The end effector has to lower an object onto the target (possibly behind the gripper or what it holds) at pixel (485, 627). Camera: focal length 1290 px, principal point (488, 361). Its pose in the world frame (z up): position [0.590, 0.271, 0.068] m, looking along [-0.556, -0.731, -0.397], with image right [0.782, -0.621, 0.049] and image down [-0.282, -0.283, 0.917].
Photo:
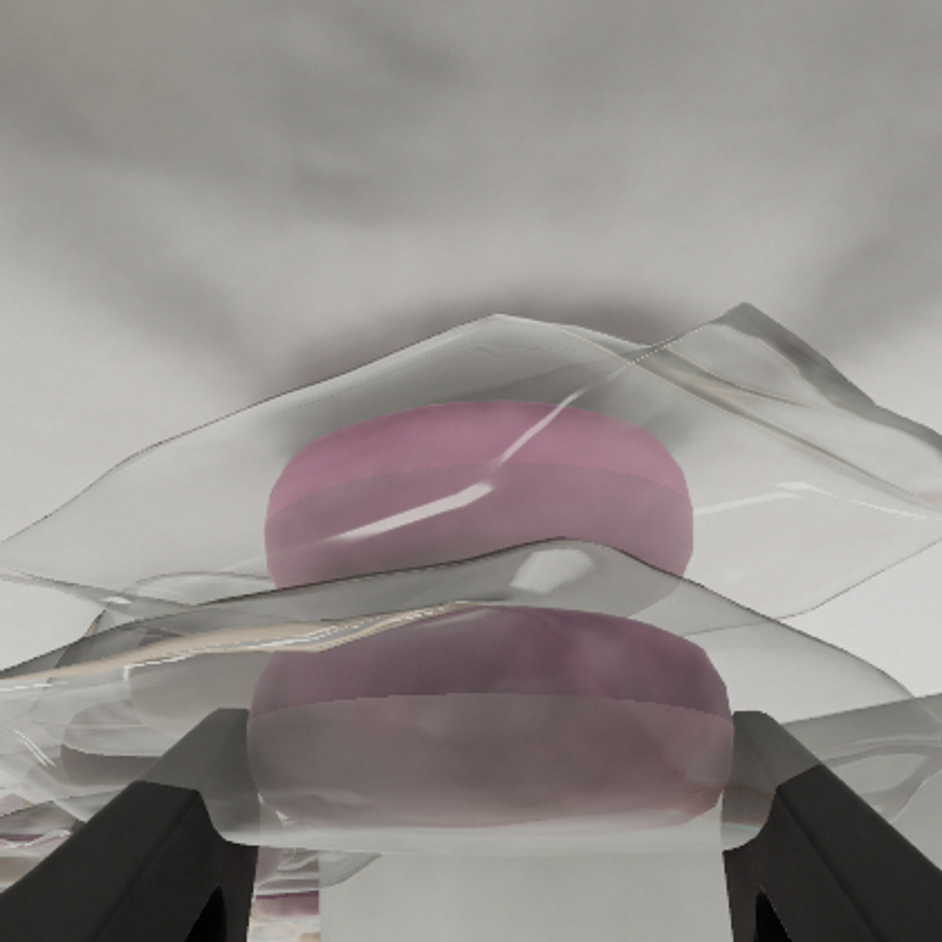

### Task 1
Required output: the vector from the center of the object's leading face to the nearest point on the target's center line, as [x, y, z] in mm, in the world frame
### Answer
[-4.6, -4.8, 0.0]
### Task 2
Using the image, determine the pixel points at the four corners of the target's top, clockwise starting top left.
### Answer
(114, 636), (531, 525), (829, 620), (458, 688)
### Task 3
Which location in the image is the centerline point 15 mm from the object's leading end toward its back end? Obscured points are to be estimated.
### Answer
(492, 802)
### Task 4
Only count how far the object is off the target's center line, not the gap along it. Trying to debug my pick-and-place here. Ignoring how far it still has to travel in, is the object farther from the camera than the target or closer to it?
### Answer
Closer
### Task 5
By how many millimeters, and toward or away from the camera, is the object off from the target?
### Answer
7 mm toward the camera.
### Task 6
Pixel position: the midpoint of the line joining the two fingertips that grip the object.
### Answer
(490, 764)
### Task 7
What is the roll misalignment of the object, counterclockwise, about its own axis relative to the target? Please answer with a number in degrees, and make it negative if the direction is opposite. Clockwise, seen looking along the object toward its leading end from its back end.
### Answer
-2
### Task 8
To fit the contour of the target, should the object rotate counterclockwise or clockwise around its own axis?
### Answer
Counterclockwise
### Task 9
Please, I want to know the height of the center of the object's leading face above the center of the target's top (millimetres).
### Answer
1 mm
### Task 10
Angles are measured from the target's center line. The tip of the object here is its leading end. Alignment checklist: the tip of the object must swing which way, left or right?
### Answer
left
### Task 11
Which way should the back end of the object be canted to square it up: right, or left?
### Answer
It should be canted right.
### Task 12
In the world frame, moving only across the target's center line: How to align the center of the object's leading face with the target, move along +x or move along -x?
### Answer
-x
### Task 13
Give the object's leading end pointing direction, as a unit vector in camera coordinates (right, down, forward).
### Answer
[0.00, -0.92, 0.40]
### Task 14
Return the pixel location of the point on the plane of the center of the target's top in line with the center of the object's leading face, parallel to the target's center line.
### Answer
(492, 612)
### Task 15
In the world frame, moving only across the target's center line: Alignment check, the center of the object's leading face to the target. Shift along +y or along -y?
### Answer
-y
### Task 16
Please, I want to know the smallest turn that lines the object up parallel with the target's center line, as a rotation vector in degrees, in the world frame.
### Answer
[2, 2, 0]
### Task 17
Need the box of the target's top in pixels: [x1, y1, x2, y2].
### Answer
[114, 525, 829, 688]
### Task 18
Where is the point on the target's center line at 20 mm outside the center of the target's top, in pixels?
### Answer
(496, 852)
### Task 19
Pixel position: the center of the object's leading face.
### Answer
(493, 626)
